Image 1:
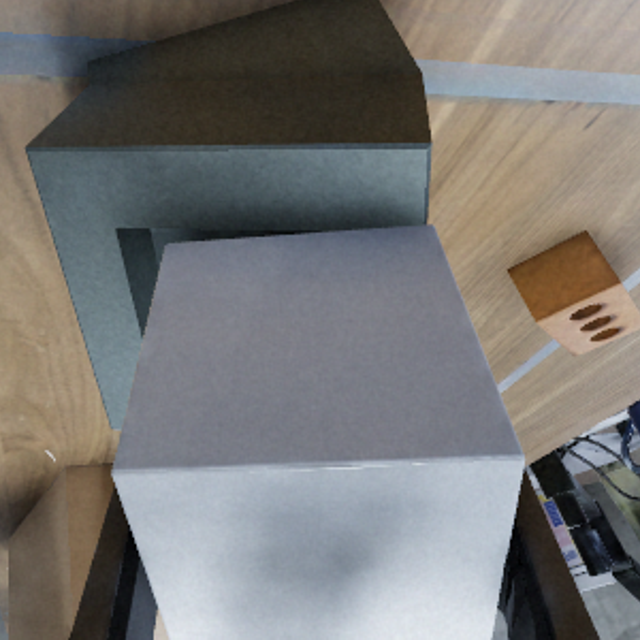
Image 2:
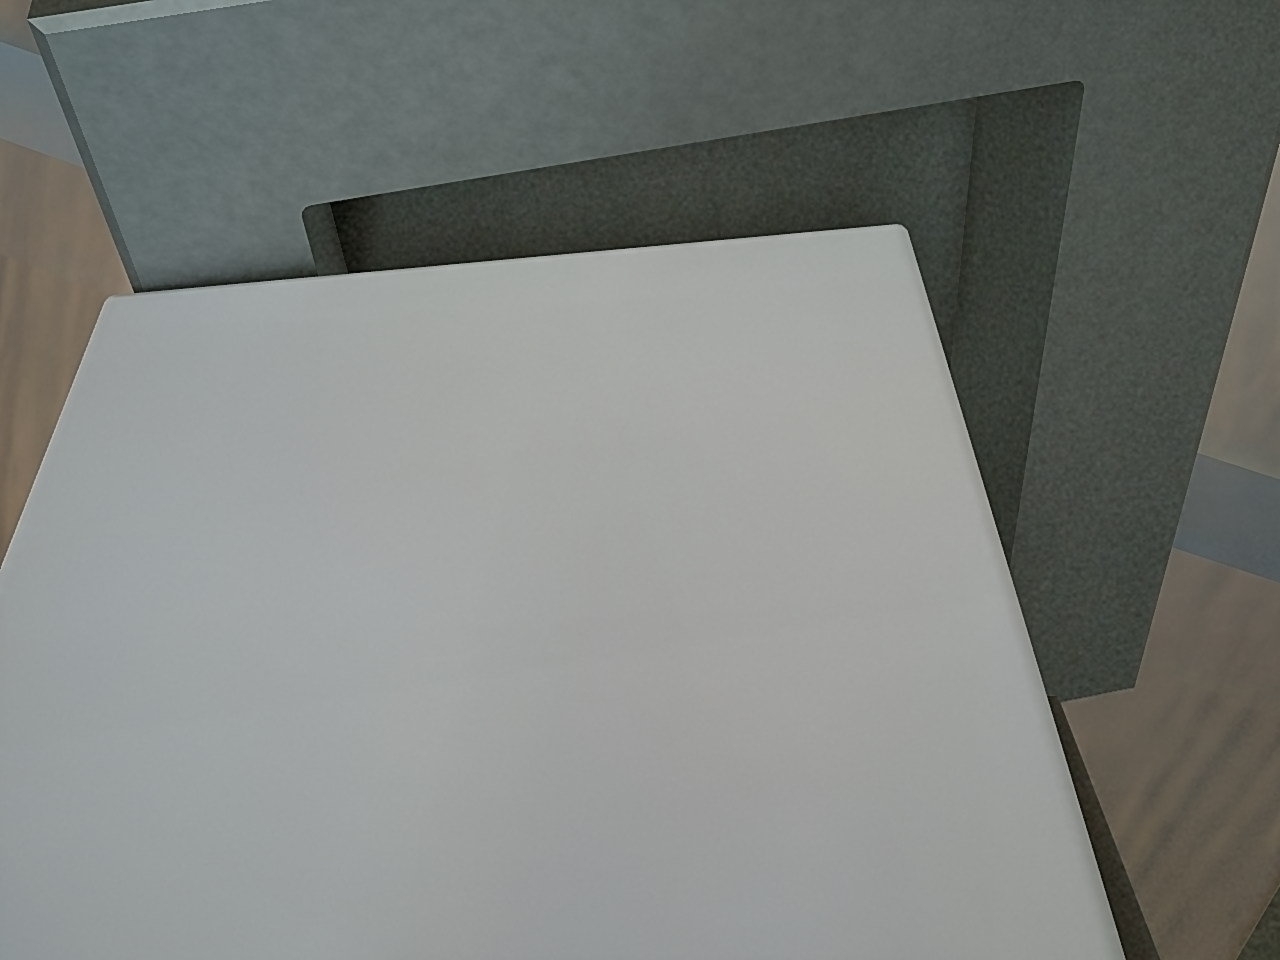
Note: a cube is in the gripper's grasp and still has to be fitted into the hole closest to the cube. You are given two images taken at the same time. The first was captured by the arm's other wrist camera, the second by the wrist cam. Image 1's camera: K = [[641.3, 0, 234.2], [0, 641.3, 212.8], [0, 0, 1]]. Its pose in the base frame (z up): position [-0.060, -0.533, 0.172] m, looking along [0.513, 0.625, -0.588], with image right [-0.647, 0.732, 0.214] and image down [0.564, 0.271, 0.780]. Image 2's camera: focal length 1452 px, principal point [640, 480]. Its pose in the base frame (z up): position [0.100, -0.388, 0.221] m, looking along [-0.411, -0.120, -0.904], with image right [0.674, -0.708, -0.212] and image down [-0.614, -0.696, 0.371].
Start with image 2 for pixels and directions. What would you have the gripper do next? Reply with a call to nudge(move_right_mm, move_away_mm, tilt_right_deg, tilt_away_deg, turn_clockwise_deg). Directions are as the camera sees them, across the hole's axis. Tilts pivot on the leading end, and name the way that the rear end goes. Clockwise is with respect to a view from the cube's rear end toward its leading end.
nudge(17.7, -2.0, 8, 2, 1)
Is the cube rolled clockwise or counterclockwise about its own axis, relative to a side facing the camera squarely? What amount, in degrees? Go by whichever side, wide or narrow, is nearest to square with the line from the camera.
counterclockwise, 8 deg
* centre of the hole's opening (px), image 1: [246, 326]
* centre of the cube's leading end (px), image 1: [304, 332]
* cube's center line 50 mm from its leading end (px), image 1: [316, 502]
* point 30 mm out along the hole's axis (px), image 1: [224, 408]
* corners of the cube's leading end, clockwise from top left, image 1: [164, 242], [434, 222], [424, 409], [202, 419]
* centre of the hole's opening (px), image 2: [715, 437]
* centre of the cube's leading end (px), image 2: [552, 536]
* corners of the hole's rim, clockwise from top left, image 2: [298, 207], [1085, 78], [1005, 597], [438, 706]
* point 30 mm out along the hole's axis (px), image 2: [794, 674]
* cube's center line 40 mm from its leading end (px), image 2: [547, 913]
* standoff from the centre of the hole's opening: 5.5 mm
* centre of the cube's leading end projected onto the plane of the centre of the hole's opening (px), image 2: [544, 497]
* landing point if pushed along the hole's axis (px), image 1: [306, 318]
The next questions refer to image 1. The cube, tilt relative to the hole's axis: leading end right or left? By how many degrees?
left, 8 deg
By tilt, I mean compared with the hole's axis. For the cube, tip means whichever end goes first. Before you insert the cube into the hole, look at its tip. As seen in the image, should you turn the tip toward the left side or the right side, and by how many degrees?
The right side, 8 degrees
